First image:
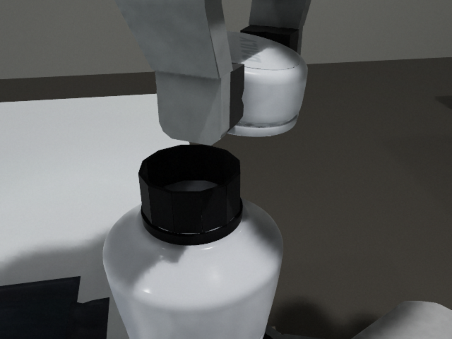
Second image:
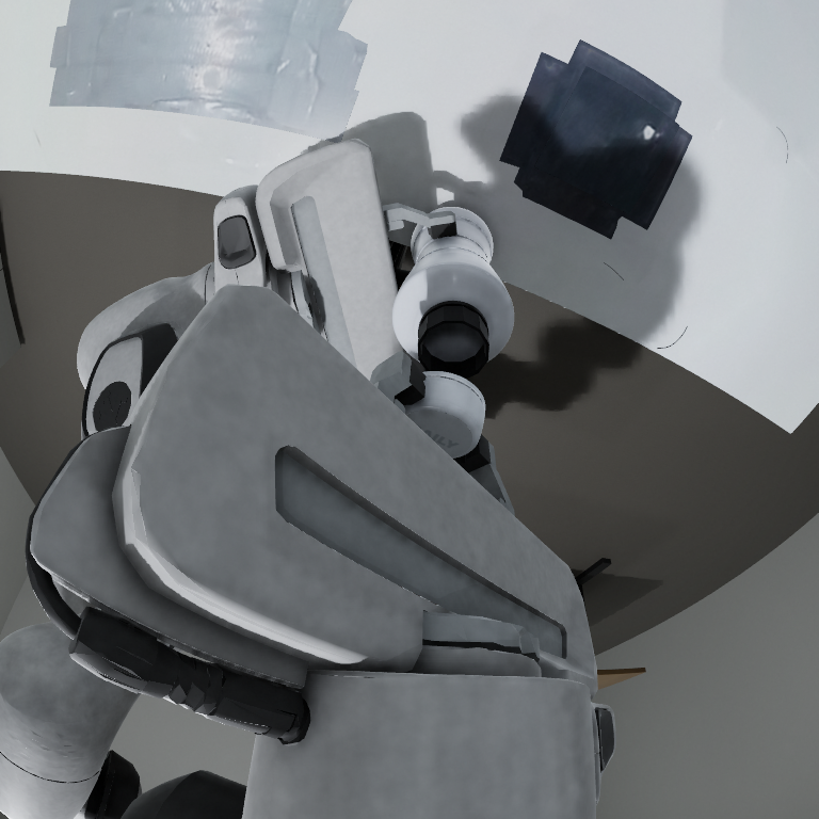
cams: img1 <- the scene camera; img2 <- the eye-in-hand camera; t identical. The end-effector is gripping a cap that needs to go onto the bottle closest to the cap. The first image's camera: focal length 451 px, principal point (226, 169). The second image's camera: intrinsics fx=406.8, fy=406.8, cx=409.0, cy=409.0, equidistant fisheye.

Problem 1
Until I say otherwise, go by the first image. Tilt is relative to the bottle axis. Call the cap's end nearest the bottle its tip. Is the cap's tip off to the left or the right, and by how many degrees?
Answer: The left, 10.6°

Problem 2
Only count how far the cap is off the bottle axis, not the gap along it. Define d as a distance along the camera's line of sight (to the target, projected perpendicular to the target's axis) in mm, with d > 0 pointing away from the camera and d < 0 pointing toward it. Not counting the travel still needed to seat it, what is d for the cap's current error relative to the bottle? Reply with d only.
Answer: 1.8

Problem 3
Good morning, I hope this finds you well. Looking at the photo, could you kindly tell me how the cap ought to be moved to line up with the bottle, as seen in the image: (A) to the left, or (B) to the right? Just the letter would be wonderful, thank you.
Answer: A

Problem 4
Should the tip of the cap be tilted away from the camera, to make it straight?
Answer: No

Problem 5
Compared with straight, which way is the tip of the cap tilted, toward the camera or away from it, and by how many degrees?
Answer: Away from the camera, 3.3°

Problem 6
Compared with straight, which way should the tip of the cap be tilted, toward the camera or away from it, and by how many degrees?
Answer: Toward the camera, 3.3°
